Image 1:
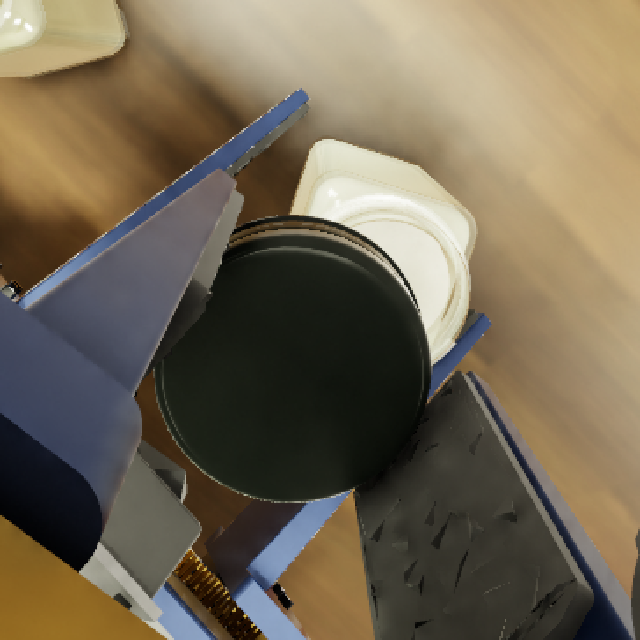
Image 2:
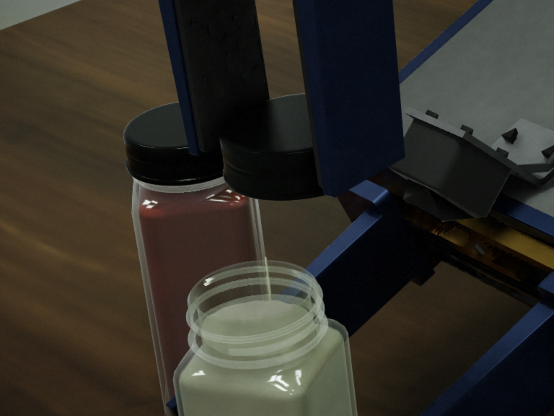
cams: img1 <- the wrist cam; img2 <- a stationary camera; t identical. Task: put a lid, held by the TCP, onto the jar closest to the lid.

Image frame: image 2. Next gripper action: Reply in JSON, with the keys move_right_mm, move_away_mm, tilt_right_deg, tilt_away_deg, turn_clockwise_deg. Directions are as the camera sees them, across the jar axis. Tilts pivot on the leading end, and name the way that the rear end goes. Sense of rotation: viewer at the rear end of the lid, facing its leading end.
{"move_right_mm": -17.4, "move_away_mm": 6.6, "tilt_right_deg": 1, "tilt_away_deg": 0, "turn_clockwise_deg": 0}

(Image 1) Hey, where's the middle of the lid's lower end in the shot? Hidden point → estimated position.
(292, 342)

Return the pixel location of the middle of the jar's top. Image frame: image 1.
(384, 295)

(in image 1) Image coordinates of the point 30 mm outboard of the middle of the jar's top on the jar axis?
(401, 348)

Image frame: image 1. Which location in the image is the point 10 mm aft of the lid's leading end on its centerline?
(292, 367)

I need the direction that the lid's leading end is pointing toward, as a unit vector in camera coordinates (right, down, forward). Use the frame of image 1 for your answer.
[-0.01, -0.11, 0.99]

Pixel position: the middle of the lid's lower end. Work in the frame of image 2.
(302, 166)

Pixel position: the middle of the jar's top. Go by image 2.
(252, 290)

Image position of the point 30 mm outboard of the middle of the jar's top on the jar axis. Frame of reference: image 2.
(238, 190)

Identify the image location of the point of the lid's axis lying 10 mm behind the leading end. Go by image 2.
(296, 131)

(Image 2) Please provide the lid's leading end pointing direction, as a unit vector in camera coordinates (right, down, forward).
[0.14, 0.89, 0.43]

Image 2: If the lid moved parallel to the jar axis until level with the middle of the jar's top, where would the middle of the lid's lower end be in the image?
(317, 293)

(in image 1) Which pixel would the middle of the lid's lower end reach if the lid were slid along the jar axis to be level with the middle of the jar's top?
(296, 277)
